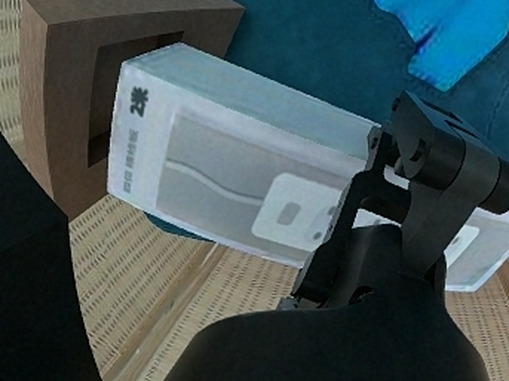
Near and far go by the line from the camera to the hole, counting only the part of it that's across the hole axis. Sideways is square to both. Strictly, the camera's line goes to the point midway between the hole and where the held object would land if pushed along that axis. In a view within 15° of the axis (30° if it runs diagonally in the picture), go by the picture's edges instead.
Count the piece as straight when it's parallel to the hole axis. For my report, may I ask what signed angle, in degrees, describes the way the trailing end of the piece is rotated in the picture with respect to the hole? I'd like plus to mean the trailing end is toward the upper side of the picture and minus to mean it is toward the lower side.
+13°
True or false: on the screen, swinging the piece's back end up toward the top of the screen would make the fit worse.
True
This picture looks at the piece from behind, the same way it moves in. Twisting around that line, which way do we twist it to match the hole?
Counterclockwise.
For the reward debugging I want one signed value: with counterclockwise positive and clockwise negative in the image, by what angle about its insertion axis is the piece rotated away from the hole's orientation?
-6°
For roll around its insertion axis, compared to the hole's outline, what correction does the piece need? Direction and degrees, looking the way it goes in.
Counterclockwise 6°
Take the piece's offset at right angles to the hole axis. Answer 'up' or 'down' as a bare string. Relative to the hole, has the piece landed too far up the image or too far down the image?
down
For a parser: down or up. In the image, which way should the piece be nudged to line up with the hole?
up
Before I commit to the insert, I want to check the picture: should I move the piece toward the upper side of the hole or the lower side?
Move it toward the upper side in the picture.
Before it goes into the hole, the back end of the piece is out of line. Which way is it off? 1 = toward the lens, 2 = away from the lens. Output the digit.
2
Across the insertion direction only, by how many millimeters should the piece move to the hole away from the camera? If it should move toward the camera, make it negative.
+3.7 mm
